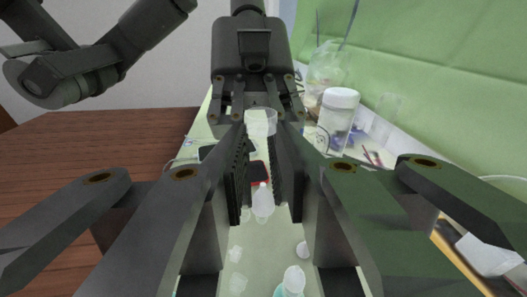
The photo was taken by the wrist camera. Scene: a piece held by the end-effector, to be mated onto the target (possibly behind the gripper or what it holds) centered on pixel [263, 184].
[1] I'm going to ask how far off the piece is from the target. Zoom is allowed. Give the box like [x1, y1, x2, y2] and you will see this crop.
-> [200, 80, 310, 190]
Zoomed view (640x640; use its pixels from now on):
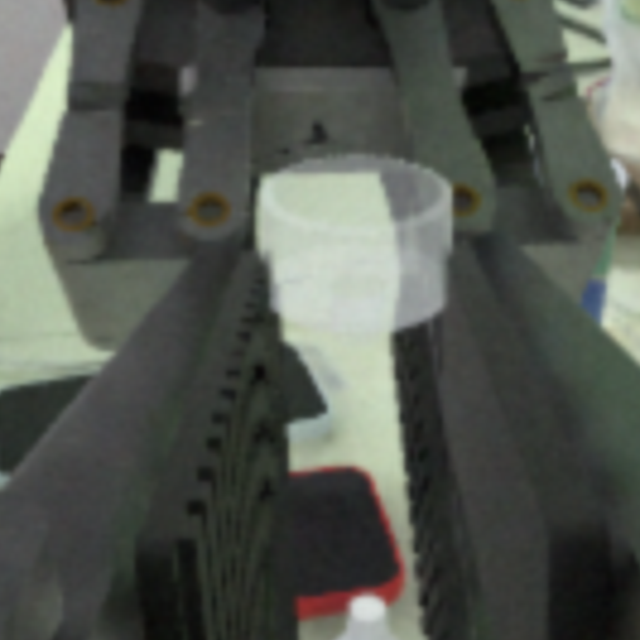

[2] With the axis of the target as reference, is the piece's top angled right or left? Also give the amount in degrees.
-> 0°

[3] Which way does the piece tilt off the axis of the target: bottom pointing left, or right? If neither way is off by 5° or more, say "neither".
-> neither

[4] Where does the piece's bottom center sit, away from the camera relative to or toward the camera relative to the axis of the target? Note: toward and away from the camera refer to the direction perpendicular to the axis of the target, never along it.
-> away

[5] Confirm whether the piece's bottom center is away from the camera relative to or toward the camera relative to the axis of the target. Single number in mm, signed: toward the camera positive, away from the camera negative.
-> -3.7
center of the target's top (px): (368, 608)
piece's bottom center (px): (357, 334)
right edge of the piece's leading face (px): (382, 334)
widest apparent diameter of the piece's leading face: 49 px
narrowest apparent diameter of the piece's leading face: 26 px
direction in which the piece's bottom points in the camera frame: [0.00, 0.82, 0.57]
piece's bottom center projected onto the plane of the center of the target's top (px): (357, 587)
